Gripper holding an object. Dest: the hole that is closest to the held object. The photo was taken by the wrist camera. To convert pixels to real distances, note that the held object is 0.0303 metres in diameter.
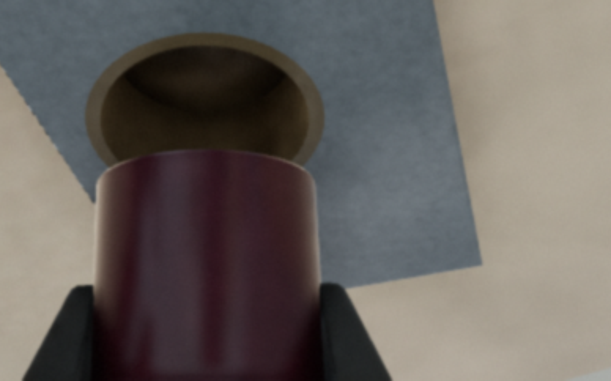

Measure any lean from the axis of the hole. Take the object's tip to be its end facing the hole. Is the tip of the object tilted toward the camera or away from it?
toward
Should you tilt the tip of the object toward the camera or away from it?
away
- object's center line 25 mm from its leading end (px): (207, 378)
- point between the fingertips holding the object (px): (207, 306)
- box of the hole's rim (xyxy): [100, 45, 308, 193]
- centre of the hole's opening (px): (204, 125)
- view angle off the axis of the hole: 45°
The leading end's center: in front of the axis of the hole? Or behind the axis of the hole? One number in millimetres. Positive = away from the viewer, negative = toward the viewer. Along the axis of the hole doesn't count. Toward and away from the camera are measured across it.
-1
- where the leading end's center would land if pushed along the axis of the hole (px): (205, 123)
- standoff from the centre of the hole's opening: 13 mm
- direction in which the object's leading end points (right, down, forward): [0.01, -0.89, 0.45]
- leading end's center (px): (205, 186)
